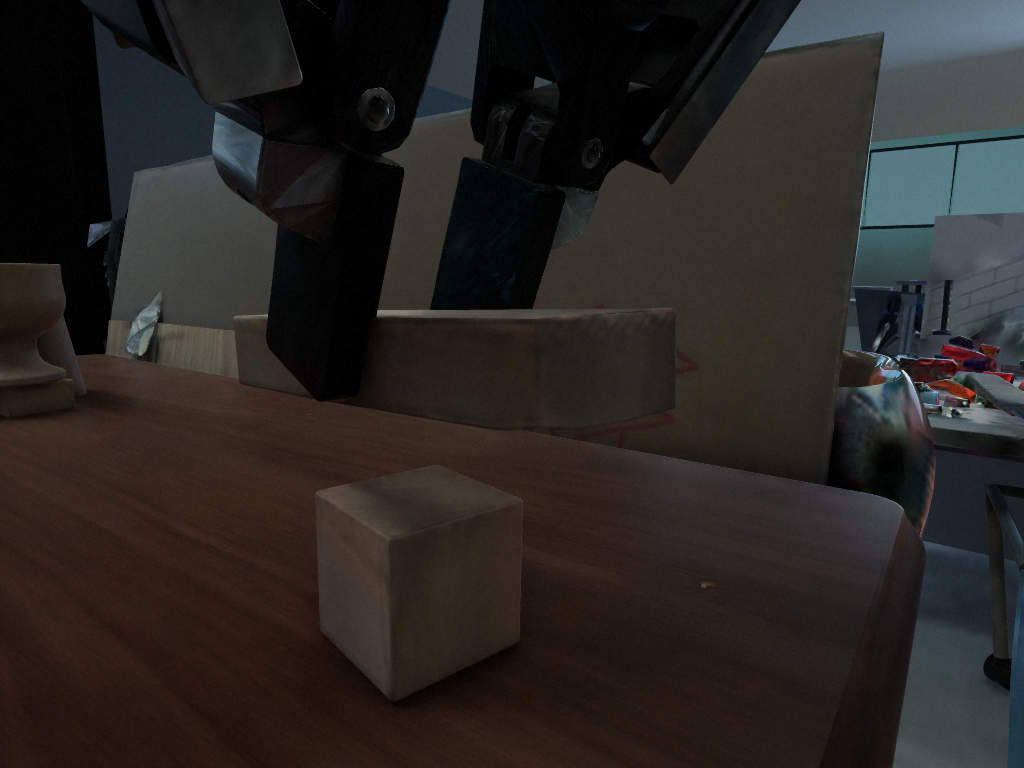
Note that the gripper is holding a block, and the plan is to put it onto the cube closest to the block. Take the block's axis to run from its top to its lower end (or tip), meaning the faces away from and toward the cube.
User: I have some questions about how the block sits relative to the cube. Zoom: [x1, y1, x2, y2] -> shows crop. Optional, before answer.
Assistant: [170, 120, 750, 700]
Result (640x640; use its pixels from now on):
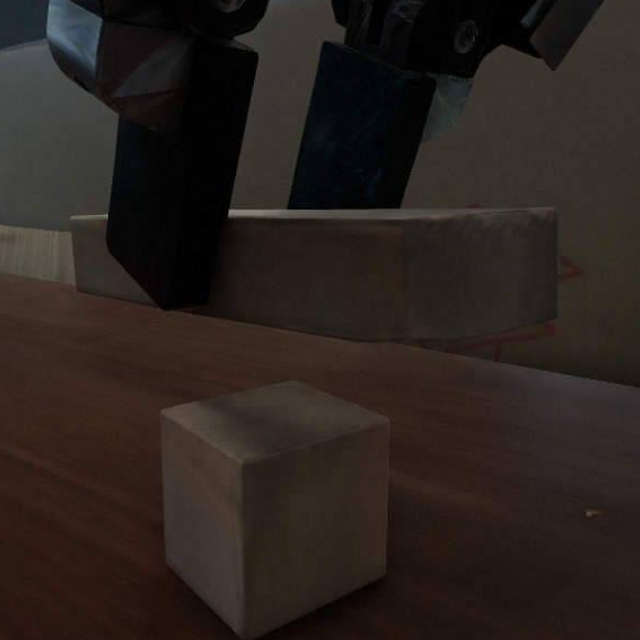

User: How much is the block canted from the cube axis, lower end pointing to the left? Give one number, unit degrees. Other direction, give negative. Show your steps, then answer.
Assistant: Lower end at (271, 303)
10 mm back along its center line: (267, 242)
If it were straight, that would be at (270, 242)
The difference has a component of 2.5 px to the left
At about 6.26 px/mm, that's 2.5 / 6.26 = 0.4 mm
Its top leans asin(0.4 / 10) = 2° that way, so its lower end points to the right
Answer: -2

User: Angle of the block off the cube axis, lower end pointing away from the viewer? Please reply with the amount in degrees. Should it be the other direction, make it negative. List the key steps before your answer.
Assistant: If it were straight, the block would be seen about 79° from end-on
It's seen about 81° from end-on
Its top leans 81 - 79 = 2° away from the viewer, so its lower end points toward the viewer
Answer: -2

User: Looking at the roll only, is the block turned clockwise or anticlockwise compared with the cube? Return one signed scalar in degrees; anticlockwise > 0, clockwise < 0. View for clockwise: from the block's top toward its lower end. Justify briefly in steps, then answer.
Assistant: Across its lower end, its midline runs from (190, 316) to (339, 291)
Matched to the cube, that would run from (187, 315) to (342, 292)
So it's rolled about 3° anticlockwise
Answer: 3

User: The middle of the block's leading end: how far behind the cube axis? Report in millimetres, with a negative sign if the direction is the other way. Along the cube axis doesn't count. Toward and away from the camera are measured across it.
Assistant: -0.7
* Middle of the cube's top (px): (273, 413)
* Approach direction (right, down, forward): [-0.01, 0.99, 0.17]
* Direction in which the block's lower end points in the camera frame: [0.03, 0.99, 0.14]
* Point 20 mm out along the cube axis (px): (271, 296)
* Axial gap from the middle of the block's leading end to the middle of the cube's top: 19.1 mm
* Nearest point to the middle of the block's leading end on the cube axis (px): (271, 302)
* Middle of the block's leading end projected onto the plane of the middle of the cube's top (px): (272, 414)
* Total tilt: 3°
